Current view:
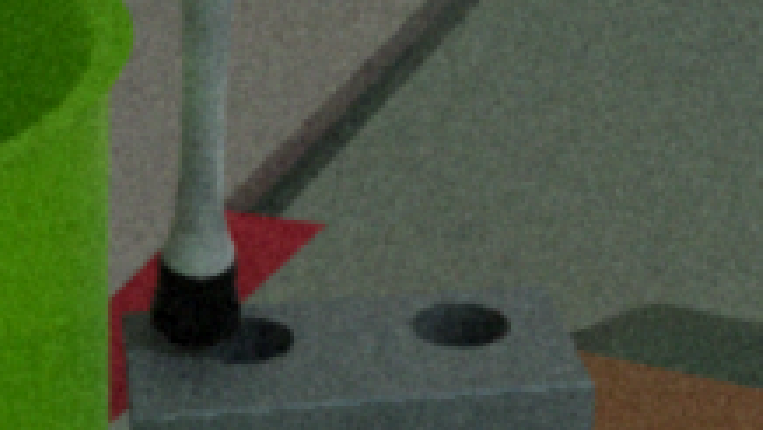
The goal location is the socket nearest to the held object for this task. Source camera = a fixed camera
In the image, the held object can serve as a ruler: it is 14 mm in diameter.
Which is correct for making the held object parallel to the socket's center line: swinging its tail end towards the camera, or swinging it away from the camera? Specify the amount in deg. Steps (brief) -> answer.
If it were straight, the held object would be seen about 63° from end-on
It's seen about 49° from end-on
Its tail end leans 63 - 49 = 14° towards the camera, so its bottom points away from the camera
Answer: Away, 14°
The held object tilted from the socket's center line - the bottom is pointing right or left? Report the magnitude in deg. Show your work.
Bottom at (195, 320)
50 mm back along its center line: (206, 44)
If it were straight, that would be at (178, 5)
The difference has a component of 26.0 px right
At about 7.21 px/mm, that's 26.0 / 7.21 = 3.6 mm
Its tail end leans asin(3.6 / 50) = 4° that way, so its bottom points left
Answer: Left, 4°
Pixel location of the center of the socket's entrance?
(244, 340)
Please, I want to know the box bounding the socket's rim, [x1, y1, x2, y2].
[193, 317, 294, 363]
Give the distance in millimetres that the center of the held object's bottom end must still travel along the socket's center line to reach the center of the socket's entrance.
3.0 mm
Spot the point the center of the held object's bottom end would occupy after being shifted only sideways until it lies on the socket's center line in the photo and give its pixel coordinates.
(243, 322)
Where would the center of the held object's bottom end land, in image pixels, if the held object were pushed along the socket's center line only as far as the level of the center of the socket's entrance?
(196, 337)
